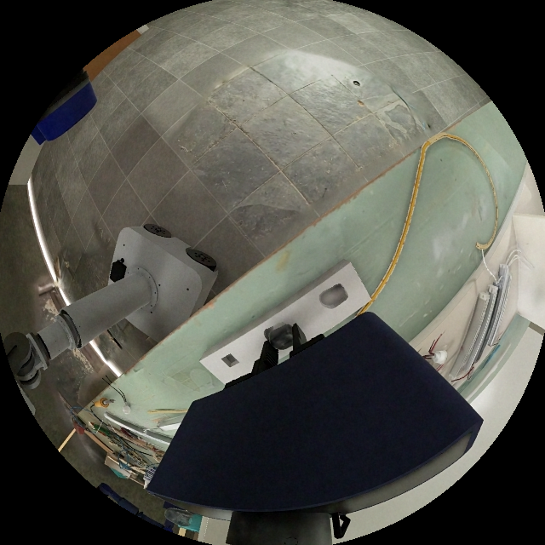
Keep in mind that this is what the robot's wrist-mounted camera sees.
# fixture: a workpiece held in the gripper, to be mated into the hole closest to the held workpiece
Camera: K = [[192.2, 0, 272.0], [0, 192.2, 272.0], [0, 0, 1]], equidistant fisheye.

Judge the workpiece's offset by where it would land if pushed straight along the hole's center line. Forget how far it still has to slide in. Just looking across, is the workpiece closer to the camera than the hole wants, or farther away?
closer
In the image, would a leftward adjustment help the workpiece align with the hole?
Yes
